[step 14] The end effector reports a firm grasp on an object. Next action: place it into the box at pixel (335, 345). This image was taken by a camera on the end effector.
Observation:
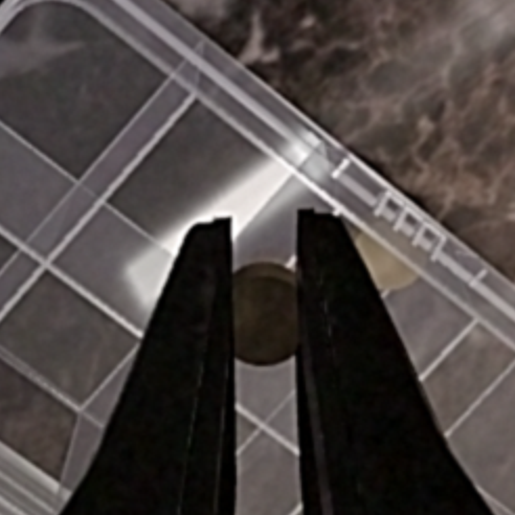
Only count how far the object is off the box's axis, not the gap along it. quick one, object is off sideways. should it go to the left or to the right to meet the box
to the right

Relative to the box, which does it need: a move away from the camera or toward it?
away

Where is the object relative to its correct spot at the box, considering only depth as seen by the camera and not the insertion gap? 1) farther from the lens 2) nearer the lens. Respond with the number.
2

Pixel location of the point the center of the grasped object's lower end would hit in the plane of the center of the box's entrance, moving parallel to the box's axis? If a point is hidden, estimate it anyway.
(263, 276)

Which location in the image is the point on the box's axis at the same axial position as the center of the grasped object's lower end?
(338, 368)
